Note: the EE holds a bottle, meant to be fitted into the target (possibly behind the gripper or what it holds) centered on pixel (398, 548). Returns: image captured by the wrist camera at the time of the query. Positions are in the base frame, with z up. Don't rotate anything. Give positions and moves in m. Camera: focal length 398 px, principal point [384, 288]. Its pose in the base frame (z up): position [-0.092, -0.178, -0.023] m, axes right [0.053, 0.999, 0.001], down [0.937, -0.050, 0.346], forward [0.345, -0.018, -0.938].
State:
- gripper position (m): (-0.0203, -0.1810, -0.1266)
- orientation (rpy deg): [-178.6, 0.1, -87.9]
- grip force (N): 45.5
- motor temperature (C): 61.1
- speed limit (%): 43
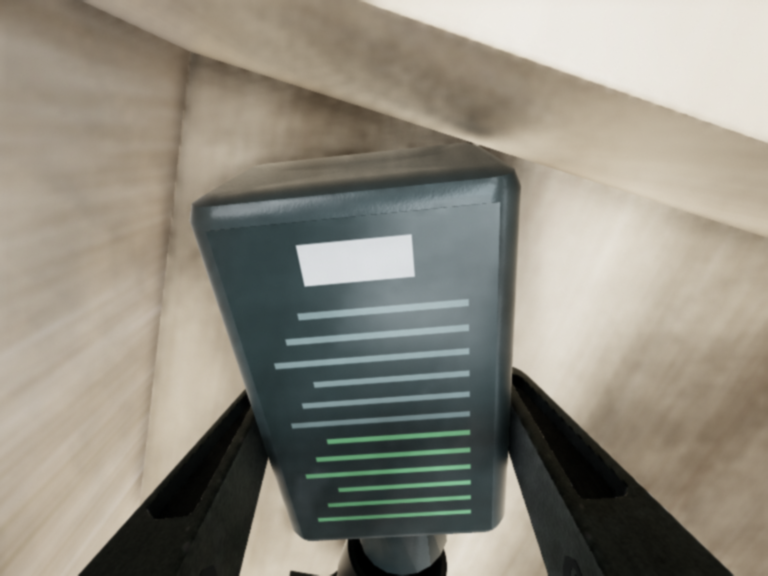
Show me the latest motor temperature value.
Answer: 61.1 C
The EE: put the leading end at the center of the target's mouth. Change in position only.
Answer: (0.0083, -0.0022, 0.0017)
